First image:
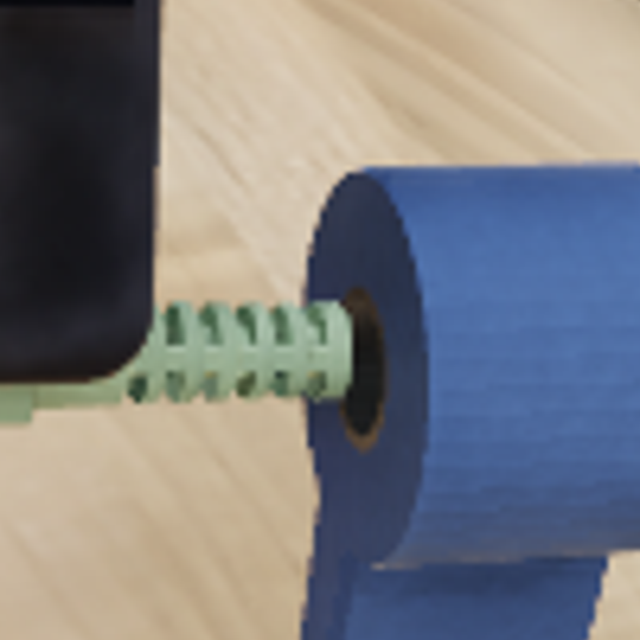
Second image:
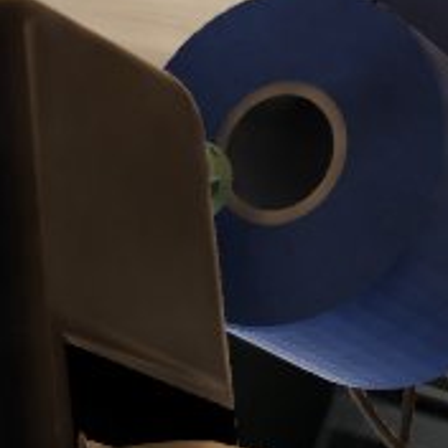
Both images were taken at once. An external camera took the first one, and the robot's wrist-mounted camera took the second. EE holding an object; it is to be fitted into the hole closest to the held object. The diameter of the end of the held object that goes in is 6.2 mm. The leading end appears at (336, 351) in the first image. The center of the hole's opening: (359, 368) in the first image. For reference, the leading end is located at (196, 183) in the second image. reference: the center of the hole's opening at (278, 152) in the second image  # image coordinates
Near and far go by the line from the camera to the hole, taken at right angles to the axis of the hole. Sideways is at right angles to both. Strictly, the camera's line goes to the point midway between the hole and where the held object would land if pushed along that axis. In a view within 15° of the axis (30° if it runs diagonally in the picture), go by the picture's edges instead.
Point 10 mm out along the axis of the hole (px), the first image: (204, 375)
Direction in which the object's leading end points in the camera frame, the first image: [0.95, -0.02, 0.30]
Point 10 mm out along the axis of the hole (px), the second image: (206, 105)
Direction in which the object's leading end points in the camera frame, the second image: [0.55, 0.33, 0.77]
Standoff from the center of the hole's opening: 3 mm
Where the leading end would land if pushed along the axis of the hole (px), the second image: (219, 196)
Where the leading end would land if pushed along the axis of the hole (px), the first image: (386, 349)
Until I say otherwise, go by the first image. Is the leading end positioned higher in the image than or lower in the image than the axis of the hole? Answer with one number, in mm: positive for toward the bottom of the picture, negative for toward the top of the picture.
-1
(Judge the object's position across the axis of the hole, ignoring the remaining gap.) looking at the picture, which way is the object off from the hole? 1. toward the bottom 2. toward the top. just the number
2
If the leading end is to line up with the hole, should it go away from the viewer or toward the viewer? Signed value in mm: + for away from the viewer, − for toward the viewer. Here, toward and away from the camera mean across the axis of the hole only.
5
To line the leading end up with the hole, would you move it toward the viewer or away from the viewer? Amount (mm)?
Away, 5 mm
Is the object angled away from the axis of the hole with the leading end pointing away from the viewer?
Yes
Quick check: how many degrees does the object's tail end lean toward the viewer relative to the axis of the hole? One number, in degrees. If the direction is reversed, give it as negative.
2
